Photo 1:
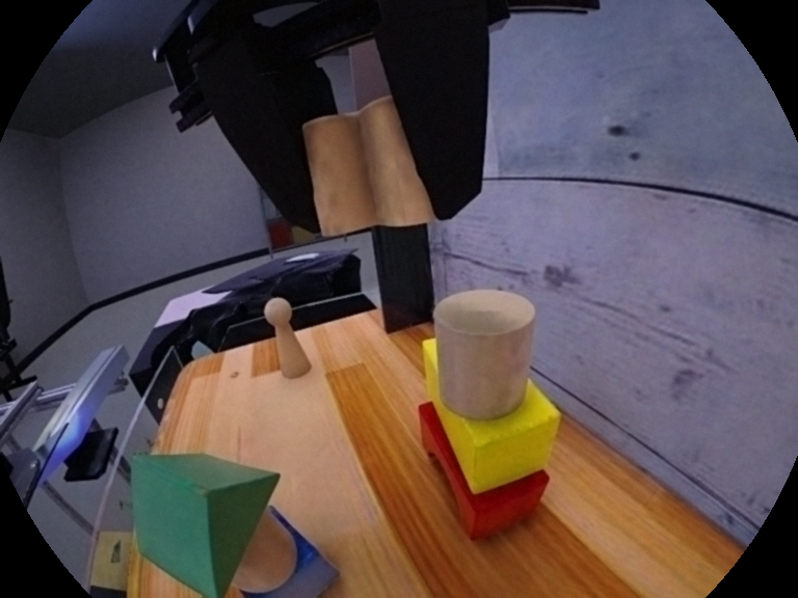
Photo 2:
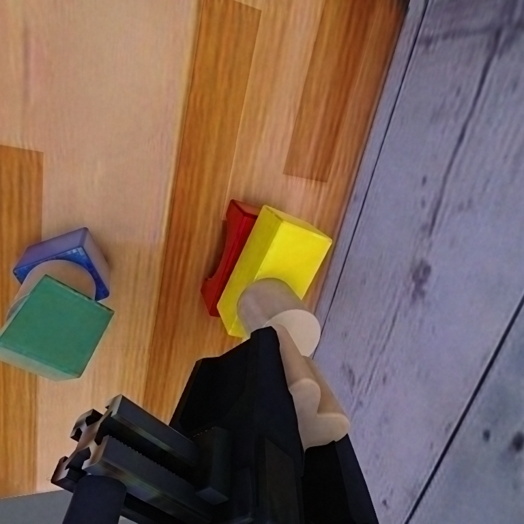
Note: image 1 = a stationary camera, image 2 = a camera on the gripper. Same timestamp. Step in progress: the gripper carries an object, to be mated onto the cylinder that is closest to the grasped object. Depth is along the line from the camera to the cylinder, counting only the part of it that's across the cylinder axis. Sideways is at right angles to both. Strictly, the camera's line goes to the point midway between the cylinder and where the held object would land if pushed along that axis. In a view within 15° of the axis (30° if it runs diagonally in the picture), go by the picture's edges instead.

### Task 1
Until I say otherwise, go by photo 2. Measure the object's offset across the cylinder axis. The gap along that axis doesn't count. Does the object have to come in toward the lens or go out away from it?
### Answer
out
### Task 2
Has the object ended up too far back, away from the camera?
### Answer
No
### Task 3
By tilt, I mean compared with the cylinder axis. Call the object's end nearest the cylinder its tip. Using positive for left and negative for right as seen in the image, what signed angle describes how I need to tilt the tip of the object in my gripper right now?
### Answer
3°
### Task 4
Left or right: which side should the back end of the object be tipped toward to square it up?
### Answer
Right
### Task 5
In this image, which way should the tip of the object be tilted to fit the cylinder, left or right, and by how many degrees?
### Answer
Left, 3 degrees
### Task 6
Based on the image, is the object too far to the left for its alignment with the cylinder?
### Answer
Yes
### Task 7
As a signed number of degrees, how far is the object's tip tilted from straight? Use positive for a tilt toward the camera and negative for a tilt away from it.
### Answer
-2°
